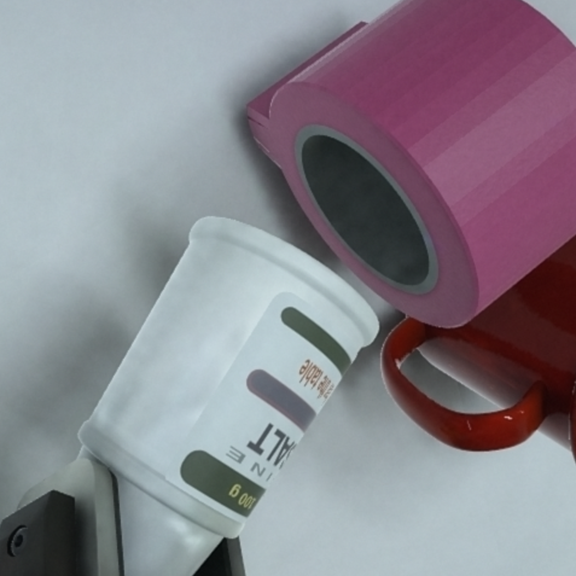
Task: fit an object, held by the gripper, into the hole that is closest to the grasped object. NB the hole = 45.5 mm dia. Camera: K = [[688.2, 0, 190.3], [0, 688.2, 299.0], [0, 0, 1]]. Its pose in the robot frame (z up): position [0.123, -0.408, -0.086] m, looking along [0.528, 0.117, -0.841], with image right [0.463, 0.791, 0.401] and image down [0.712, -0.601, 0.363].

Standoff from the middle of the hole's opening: 30 mm
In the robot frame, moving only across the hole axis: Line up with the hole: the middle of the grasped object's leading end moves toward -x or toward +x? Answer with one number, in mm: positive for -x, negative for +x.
-11
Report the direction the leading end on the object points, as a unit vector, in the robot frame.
[-0.25, 0.95, -0.21]
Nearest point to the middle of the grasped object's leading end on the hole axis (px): [267, 284]
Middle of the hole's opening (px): [361, 212]
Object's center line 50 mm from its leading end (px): [157, 476]
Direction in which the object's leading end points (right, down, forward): [0.55, -0.82, 0.16]
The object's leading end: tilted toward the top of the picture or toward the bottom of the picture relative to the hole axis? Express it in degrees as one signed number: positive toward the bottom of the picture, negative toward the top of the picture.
-19
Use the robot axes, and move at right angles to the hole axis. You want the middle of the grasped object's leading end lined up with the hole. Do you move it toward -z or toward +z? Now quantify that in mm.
-z, 18 mm
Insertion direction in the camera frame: [0.79, -0.60, 0.12]
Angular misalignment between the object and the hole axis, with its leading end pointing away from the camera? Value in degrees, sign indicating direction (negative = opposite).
2
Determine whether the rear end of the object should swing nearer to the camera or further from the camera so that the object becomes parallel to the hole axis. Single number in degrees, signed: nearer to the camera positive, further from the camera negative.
-2
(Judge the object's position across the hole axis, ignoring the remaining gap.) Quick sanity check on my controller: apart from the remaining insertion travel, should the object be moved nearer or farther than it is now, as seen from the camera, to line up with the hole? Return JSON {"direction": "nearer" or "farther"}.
{"direction": "farther"}
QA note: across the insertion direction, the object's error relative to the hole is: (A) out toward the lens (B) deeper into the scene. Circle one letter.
A
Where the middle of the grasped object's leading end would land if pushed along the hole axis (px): [393, 192]
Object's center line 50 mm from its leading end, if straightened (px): [98, 420]
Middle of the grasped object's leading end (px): [286, 275]
